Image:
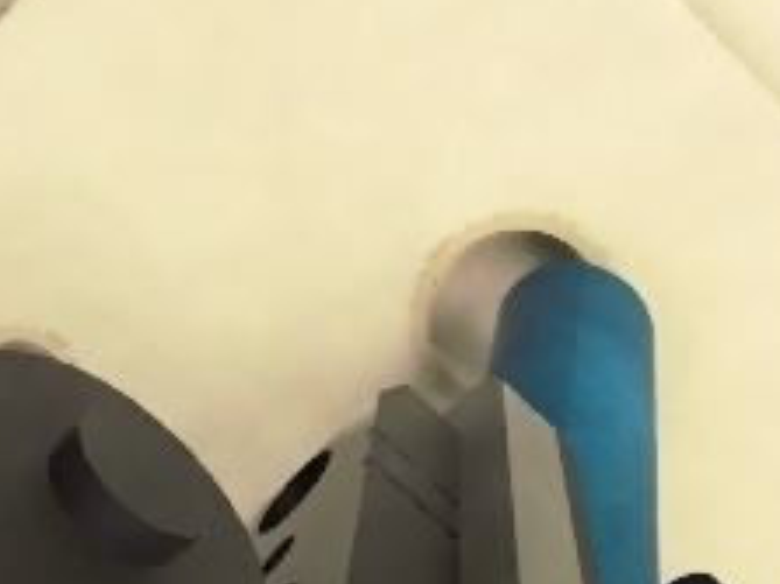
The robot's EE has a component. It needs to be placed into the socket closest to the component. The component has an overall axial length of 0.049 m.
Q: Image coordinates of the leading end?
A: (575, 332)

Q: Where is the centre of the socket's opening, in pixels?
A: (515, 316)

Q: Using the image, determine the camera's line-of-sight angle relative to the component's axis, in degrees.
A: 29.8 deg

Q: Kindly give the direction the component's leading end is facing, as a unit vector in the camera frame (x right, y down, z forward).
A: [0.15, -0.40, 0.90]

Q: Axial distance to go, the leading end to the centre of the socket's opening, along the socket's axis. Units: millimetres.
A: 4.9 mm

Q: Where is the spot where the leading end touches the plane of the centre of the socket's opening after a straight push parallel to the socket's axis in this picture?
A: (563, 316)

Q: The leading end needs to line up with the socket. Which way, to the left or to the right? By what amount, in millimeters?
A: left, 4.9 mm

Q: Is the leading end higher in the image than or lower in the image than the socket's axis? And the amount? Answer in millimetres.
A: lower, 0.3 mm

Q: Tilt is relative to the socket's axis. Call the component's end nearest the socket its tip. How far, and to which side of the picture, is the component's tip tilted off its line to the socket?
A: 16.4° to the right

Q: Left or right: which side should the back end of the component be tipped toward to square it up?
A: Right

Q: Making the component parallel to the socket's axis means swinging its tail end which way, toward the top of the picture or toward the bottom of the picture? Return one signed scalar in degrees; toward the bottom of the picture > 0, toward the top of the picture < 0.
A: -10.8

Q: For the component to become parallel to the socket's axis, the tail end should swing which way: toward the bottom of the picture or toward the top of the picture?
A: up
